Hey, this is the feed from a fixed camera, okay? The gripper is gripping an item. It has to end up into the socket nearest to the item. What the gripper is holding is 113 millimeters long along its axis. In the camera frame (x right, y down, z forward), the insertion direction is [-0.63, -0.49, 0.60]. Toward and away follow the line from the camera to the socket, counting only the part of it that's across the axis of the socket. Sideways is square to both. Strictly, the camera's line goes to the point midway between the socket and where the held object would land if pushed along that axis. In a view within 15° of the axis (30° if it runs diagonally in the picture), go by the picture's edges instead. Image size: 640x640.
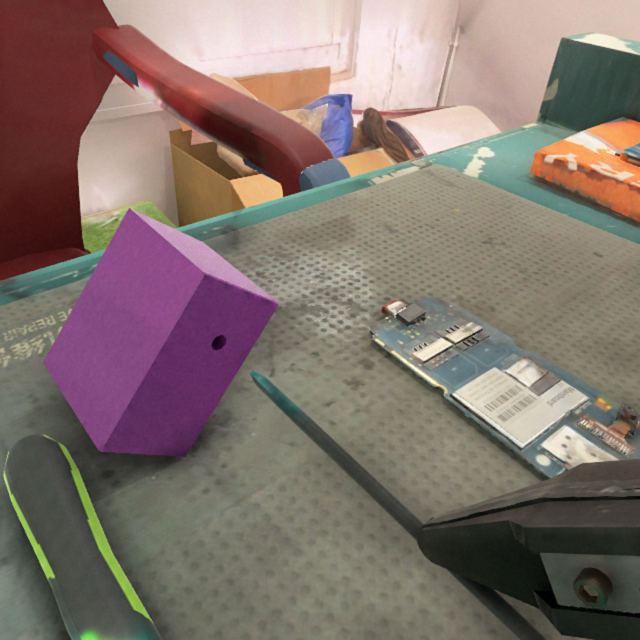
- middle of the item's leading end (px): (252, 373)
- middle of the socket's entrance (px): (219, 342)
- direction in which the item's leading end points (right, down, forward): [-0.68, -0.55, 0.48]
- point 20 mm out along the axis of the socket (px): (259, 381)
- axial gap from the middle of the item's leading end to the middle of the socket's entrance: 10.6 mm
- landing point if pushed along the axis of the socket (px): (232, 353)
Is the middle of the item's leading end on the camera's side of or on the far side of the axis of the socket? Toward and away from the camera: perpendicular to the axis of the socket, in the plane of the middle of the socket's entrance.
far side
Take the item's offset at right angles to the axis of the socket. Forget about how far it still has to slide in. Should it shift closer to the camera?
Yes
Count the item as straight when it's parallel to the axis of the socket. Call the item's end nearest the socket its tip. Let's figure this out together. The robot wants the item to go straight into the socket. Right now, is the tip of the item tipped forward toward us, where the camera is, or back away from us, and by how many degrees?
Forward toward us, 8 degrees.
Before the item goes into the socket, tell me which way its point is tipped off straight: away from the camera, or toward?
Toward
